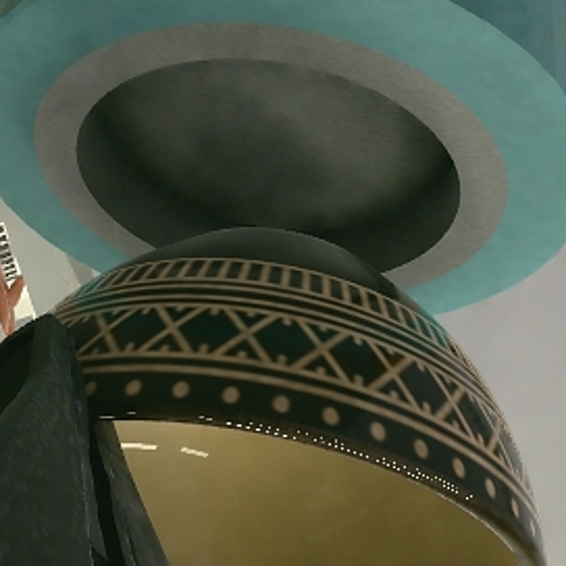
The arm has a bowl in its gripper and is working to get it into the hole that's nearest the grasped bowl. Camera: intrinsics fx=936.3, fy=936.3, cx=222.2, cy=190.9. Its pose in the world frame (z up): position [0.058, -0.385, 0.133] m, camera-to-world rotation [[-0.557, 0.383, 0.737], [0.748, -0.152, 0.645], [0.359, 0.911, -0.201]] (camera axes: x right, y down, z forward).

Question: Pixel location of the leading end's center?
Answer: (274, 301)
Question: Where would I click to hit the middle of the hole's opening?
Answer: (263, 189)
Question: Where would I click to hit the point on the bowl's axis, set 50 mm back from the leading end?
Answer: (238, 511)
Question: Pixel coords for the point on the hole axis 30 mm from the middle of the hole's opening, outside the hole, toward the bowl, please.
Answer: (243, 312)
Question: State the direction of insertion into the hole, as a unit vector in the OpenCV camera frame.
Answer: [0.16, -0.82, 0.55]
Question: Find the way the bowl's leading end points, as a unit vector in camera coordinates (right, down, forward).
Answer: [0.17, -0.74, 0.65]
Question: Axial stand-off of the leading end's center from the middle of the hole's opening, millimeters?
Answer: 15 mm
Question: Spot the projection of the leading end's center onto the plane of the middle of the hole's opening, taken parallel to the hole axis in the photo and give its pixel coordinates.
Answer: (282, 245)
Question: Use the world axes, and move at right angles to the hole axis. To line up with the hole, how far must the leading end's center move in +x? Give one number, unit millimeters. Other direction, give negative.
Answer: -16
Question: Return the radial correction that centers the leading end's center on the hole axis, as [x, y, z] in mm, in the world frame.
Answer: [-15.8, -13.9, -10.4]
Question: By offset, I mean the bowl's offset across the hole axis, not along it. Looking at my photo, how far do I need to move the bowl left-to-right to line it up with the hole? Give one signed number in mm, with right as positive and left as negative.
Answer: -6 mm
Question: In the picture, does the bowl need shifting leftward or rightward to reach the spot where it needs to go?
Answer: It needs shifting leftward.
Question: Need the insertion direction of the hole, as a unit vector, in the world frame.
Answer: [0.00, 0.60, -0.80]
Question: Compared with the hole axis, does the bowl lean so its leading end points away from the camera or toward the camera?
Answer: away
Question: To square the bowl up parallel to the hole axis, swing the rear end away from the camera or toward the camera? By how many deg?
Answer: away, 8 deg
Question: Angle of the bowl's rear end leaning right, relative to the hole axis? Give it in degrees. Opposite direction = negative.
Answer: -1
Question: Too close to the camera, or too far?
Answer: Too far.
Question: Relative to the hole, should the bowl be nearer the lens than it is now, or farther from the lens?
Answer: Nearer
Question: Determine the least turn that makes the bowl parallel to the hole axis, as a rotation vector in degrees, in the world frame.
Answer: [-5, 5, 4]
